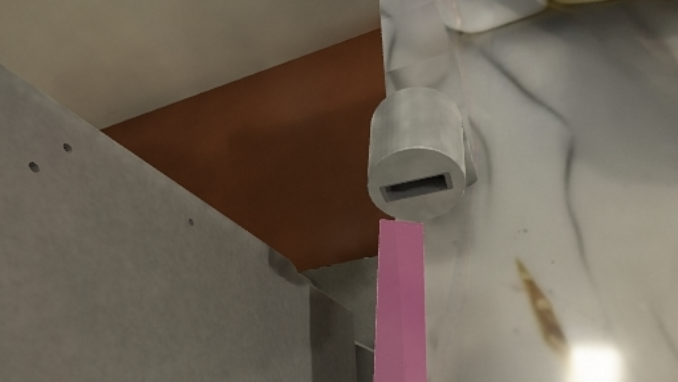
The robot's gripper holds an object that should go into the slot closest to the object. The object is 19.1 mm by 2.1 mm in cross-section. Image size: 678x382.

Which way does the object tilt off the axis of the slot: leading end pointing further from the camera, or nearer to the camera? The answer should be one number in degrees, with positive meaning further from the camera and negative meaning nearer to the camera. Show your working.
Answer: If it were straight, the object would be seen about 49° from end-on
It's seen about 45° from end-on
Its tail end leans 49 - 45 = 4° nearer to the camera, so its leading end points further from the camera
Answer: 4
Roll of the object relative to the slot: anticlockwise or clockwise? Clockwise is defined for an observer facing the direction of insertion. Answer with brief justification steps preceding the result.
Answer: Across its leading end, its midline runs from (380, 219) to (422, 224)
Matched to the slot, that would run from (380, 226) to (422, 217)
So it's rolled about 26° clockwise
Answer: Clockwise
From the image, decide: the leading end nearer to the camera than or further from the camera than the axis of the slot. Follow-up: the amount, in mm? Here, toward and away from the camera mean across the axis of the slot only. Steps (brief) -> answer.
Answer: Leading end at (401, 222), slot at (416, 187)
Gap along the axis ≈ 5.2 mm
Pushed straight in, it lands at (401, 213)
Its miss has a component of 25.1 px further from the camera
Scale that way ≈ 1.67 px/mm
Offset = 25.1 / 1.67 = 15.0 mm
Answer: Further, 15.0 mm
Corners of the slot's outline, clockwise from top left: (384, 187), (444, 174), (447, 188), (390, 200)
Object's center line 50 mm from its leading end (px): (400, 317)
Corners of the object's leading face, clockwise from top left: (380, 217), (423, 223), (422, 226), (379, 221)
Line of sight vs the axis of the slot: 45°
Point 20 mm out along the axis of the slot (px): (416, 225)
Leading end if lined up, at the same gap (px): (416, 197)
